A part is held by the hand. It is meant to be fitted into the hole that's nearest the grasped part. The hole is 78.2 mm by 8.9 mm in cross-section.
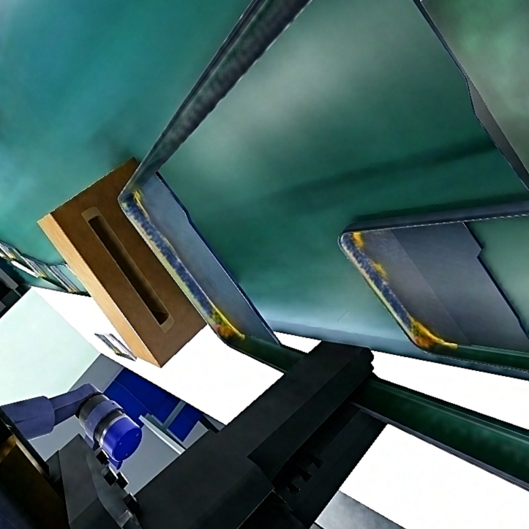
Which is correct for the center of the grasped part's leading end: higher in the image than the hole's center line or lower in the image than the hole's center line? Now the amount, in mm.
higher, 0.8 mm

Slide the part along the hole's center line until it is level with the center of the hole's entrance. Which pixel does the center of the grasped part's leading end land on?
[115, 269]

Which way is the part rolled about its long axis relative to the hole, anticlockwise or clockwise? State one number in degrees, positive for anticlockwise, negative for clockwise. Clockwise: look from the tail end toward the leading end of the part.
1

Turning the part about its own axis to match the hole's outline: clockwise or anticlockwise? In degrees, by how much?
clockwise, 1 degree

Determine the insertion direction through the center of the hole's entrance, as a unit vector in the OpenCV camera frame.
[-0.42, 0.05, 0.91]

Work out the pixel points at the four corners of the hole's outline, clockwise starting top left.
[87, 221], [99, 213], [170, 316], [160, 325]

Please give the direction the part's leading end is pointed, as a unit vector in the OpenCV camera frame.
[-0.19, 0.05, 0.98]

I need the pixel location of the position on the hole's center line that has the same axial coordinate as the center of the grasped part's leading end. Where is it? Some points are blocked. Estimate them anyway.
[196, 270]

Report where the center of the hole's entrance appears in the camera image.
[130, 270]

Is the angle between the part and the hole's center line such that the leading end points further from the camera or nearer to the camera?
further

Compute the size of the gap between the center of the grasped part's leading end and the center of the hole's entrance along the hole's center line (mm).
78.9 mm

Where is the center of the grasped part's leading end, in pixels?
[176, 268]

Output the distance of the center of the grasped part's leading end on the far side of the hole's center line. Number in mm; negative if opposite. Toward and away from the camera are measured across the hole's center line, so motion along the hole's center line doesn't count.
-9.7

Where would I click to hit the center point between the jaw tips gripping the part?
[359, 370]

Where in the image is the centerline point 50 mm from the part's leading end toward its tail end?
[216, 268]
